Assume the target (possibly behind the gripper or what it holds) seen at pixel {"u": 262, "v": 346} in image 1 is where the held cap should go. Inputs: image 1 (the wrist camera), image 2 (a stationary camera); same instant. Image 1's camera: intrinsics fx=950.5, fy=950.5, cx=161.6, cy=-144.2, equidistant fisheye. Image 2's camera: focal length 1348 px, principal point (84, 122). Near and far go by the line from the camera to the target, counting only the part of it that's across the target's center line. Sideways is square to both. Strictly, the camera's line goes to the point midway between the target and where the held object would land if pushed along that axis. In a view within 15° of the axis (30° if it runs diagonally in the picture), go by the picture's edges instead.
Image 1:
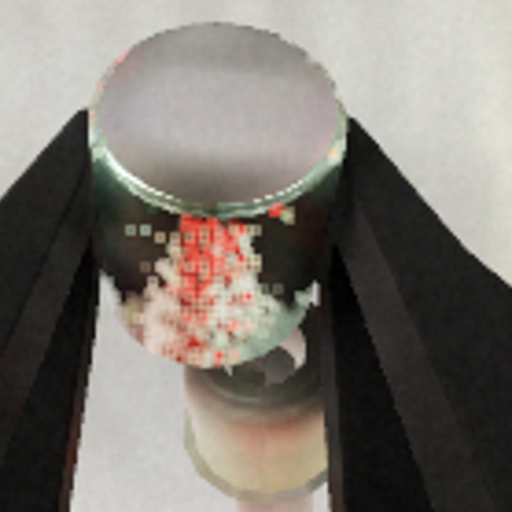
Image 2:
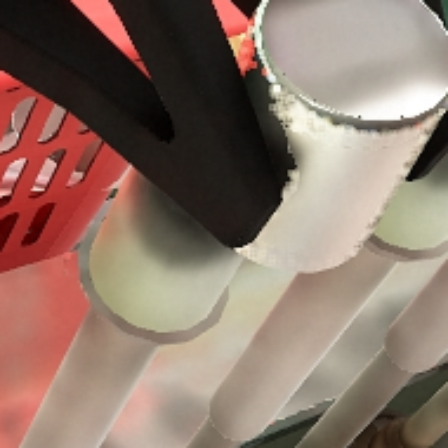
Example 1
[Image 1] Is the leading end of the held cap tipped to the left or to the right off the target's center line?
Left

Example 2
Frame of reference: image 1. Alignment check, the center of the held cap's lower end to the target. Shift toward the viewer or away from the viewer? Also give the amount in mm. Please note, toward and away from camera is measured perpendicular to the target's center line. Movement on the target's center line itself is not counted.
9.0 mm toward
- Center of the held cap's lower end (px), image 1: (209, 274)
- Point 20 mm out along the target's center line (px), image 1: (256, 263)
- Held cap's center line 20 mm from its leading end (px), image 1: (214, 180)
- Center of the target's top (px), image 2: (208, 173)
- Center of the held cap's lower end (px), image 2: (285, 192)
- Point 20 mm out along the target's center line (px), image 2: (257, 81)
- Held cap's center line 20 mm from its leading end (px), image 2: (328, 103)
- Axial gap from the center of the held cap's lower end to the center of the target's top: 4.0 mm
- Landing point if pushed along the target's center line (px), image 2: (275, 208)
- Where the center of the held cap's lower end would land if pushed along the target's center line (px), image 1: (211, 290)
